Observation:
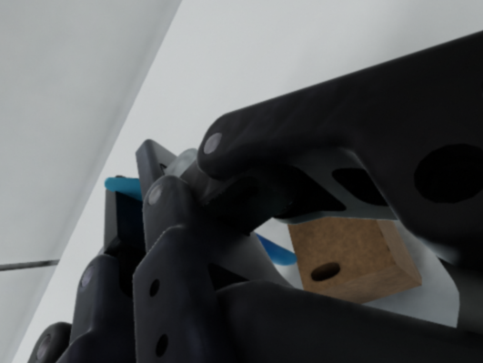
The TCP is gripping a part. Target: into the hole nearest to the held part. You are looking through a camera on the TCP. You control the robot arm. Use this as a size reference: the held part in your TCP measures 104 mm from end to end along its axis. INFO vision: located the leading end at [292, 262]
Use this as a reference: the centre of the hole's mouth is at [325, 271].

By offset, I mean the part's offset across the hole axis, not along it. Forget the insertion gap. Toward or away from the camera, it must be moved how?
Toward the camera
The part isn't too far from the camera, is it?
Yes, it is.
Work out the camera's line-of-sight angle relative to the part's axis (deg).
34°
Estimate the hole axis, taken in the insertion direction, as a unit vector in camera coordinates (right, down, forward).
[0.63, 0.43, 0.65]
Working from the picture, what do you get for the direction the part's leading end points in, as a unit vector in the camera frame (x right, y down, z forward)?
[0.64, 0.43, 0.64]
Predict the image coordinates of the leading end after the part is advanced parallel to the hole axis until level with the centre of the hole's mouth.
[303, 268]
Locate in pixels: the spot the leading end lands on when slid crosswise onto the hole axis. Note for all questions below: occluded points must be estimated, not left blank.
[314, 266]
